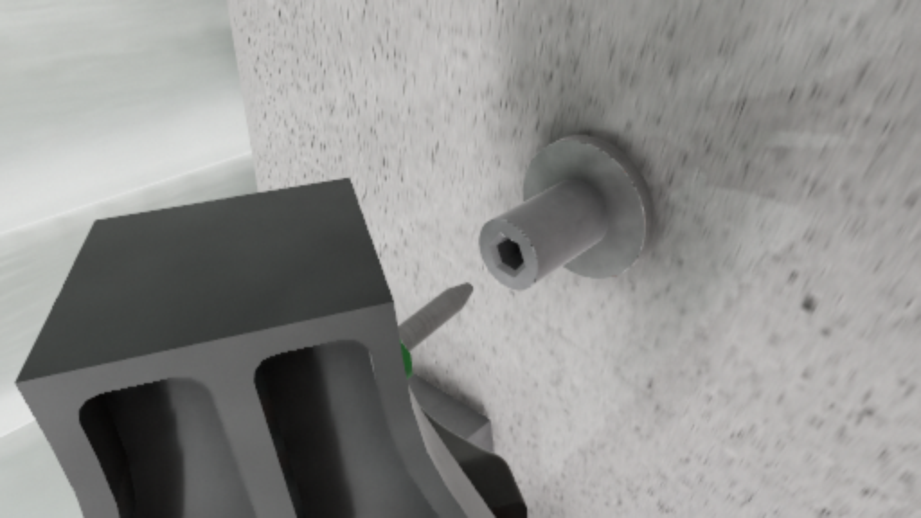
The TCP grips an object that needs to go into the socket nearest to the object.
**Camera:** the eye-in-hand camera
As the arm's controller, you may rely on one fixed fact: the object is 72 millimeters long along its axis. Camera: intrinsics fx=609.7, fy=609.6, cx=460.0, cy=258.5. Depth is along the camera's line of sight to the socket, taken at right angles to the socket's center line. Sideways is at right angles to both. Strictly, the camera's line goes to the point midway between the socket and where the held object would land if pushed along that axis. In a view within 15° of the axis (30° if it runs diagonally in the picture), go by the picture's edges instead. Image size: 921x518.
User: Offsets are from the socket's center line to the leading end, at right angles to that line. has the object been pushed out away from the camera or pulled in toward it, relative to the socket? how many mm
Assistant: pushed out away from the camera, 8.0 mm

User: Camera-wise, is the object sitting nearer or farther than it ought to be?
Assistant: farther

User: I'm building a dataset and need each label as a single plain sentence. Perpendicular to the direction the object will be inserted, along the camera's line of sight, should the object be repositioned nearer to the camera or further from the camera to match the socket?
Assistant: It should be repositioned nearer to the camera.

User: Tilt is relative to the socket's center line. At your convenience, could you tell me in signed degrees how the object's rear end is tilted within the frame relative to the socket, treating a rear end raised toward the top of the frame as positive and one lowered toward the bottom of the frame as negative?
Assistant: -5°

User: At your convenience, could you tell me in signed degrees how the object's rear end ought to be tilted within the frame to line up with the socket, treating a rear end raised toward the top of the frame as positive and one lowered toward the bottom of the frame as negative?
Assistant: +5°

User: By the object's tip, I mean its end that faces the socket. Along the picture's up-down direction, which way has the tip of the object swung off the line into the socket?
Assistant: Upward

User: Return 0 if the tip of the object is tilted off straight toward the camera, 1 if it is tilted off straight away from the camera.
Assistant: 1

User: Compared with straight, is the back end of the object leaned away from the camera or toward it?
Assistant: Toward the camera

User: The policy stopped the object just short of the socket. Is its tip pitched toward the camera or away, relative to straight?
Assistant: Its tip is pitched away from the camera.

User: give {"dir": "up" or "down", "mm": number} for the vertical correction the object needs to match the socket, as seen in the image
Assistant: {"dir": "up", "mm": 2.2}
